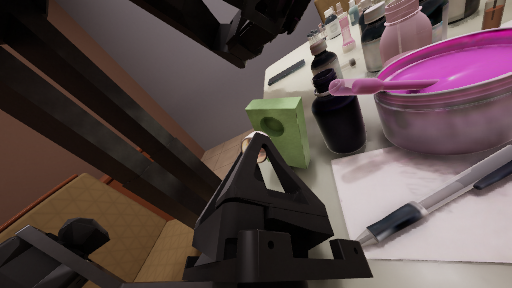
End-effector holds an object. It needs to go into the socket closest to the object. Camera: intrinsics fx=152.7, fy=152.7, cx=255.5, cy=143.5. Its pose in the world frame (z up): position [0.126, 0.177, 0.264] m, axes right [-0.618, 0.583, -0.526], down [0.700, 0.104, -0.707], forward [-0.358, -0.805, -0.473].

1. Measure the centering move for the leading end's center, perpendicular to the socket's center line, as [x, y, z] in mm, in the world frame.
[1.2, -4.7, -5.4]
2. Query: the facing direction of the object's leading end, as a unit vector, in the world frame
[-0.88, -0.40, -0.25]
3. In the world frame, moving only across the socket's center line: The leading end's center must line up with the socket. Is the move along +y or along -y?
-y
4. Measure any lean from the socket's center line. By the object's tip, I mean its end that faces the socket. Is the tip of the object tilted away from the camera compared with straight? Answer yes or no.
yes
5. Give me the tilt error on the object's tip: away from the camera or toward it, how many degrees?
Away from the camera, 16°
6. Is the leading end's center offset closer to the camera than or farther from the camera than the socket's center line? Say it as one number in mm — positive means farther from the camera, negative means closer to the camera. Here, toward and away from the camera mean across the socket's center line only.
-7.1
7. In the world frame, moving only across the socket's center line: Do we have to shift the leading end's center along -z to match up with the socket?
Yes
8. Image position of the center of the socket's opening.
(271, 127)
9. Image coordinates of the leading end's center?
(260, 142)
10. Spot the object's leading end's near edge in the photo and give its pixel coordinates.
(266, 133)
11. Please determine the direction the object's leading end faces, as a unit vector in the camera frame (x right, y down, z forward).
[0.44, -0.49, 0.75]
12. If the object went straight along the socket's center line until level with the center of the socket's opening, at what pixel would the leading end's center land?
(272, 123)
